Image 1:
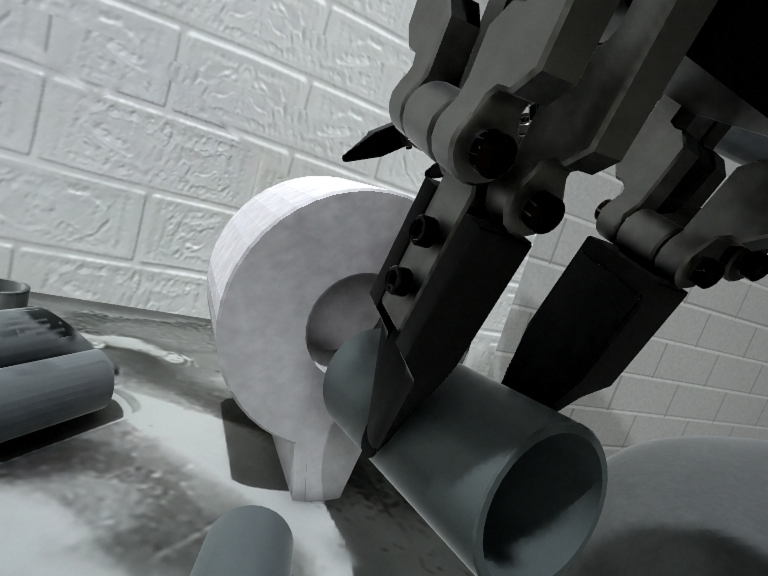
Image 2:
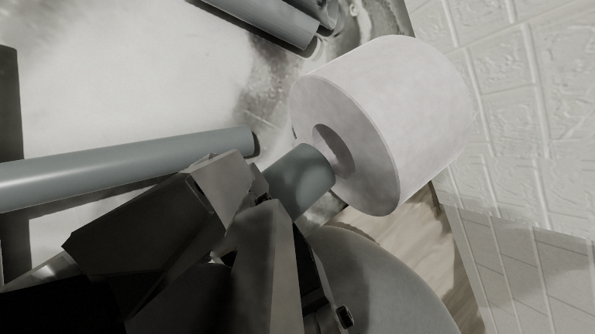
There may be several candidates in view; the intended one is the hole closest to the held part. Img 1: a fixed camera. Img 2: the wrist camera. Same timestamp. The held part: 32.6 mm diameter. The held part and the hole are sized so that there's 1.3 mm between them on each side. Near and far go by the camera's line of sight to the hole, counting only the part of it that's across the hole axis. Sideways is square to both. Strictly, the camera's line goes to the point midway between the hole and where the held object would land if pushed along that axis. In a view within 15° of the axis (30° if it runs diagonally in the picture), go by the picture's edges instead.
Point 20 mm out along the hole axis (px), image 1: (388, 355)

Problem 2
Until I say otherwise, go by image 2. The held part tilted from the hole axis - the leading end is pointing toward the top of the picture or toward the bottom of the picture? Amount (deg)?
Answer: 5 degrees up

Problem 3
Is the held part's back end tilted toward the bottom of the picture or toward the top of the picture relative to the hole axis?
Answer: Down
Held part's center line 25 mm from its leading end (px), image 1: (417, 413)

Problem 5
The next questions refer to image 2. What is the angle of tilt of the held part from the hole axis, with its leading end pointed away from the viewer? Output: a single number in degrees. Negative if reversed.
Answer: +6

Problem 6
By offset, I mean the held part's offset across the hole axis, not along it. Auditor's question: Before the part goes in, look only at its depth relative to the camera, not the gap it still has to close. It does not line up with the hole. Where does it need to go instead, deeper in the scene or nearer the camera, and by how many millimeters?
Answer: Nearer the camera, 14.4 mm

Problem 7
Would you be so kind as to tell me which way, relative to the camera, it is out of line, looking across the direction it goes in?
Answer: Away from the camera
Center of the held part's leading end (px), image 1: (373, 380)
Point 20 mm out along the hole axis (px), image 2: (302, 172)
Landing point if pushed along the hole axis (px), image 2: (324, 159)
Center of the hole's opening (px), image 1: (362, 328)
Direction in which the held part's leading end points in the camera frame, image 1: [-0.47, -0.16, 0.87]
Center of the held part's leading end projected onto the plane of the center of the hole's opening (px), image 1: (365, 370)
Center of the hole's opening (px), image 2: (331, 152)
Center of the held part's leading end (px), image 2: (315, 165)
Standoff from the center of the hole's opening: 7.0 mm
